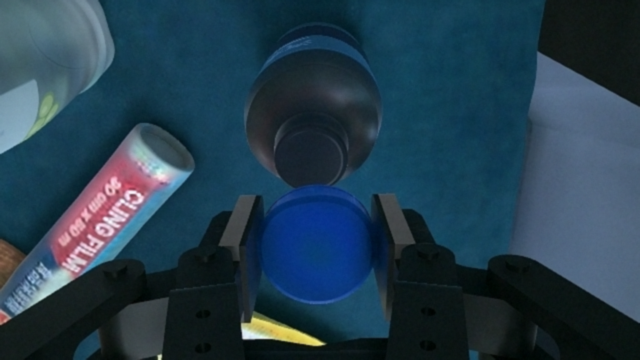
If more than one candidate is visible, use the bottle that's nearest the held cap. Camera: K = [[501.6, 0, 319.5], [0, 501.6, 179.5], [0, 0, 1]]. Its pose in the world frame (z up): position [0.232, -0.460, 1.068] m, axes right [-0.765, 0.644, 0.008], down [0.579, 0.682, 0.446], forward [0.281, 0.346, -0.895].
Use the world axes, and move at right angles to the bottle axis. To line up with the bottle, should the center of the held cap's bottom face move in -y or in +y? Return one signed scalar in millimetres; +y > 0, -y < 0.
-7
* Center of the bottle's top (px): (311, 161)
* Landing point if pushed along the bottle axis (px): (316, 180)
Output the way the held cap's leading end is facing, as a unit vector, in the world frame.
[0.20, 0.22, -0.95]
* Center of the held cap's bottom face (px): (317, 235)
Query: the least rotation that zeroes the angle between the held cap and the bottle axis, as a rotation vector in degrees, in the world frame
[-13, 11, 0]
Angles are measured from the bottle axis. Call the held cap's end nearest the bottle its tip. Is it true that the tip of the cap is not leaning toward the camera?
Yes
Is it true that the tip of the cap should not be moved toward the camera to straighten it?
No
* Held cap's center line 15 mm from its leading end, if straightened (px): (317, 264)
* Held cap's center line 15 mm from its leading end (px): (317, 250)
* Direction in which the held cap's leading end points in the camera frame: [-0.02, -0.16, 0.99]
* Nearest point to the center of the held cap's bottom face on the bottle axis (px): (310, 213)
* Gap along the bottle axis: 38 mm
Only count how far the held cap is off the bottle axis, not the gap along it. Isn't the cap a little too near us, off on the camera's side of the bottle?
No
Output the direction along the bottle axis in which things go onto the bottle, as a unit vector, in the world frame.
[0.00, 0.00, -1.00]
